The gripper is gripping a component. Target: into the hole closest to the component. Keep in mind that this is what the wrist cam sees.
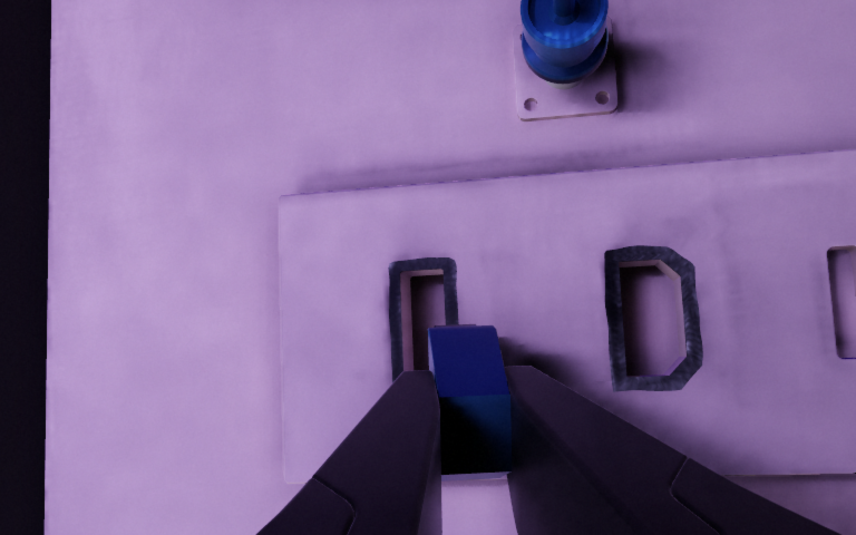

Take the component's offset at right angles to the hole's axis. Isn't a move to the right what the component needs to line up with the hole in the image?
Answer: No
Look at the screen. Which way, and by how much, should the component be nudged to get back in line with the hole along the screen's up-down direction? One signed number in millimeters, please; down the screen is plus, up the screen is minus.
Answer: -9 mm
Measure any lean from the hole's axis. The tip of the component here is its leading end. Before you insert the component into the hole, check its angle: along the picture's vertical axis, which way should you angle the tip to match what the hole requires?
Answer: Down
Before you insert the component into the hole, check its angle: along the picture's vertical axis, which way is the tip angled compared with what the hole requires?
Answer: Up
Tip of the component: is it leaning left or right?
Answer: Left.
